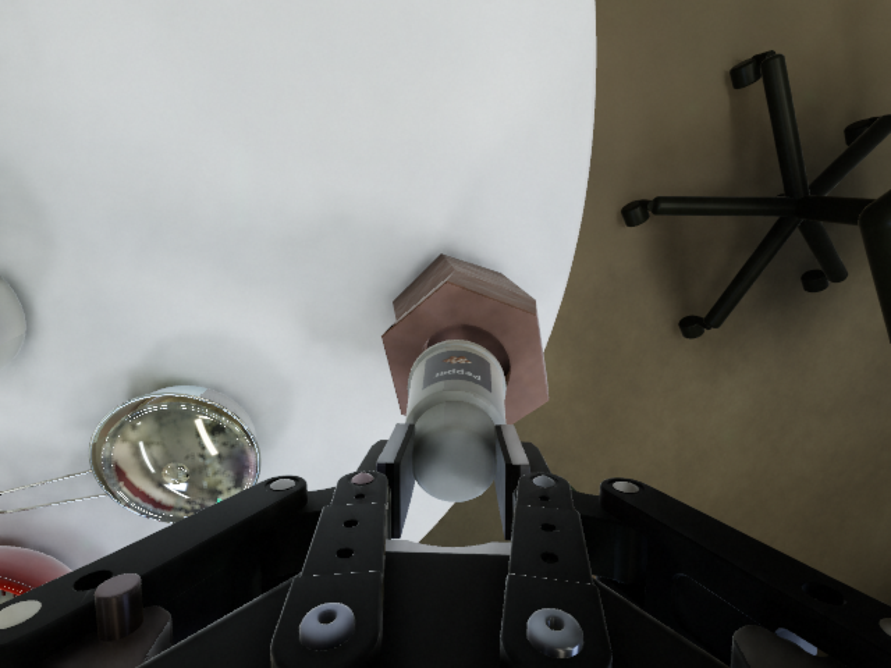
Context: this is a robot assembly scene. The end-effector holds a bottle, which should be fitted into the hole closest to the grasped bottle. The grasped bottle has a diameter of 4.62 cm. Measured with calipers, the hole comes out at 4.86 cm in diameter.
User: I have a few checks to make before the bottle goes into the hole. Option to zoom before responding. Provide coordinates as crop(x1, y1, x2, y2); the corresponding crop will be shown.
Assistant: crop(310, 230, 610, 530)
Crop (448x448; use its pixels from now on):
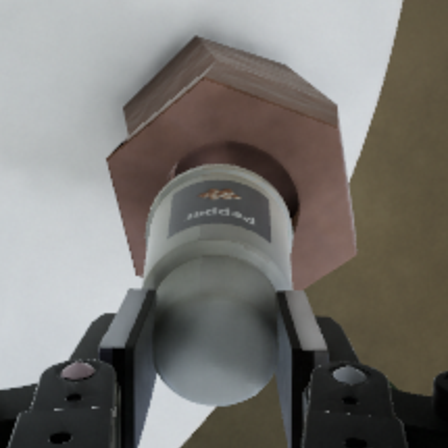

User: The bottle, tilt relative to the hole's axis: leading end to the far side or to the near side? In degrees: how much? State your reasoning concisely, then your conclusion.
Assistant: If it were straight, the bottle would be seen about 27° from end-on
It's seen about 22° from end-on
Its tail end leans 27 - 22 = 5° to the near side, so its leading end points to the far side
So: 5° to the far side

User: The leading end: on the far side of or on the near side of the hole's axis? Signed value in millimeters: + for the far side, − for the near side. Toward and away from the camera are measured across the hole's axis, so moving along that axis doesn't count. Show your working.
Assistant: Leading end at (219, 232), hole at (229, 206)
Gap along the axis ≈ 21.9 mm
Pushed straight in, it lands at (228, 205)
Its miss has a component of 0.8 px to the near side
Scale that way ≈ 2.58 px/mm
Offset = 0.8 / 2.58 = 0.3 mm
So: -0.3

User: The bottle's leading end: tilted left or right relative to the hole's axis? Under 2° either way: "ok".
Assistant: left
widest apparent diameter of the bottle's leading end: 144 px
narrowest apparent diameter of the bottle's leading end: 133 px
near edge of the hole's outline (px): (251, 145)
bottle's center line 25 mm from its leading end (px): (217, 265)
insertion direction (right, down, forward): [0.18, -0.32, 0.93]
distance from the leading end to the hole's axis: 0.6 mm
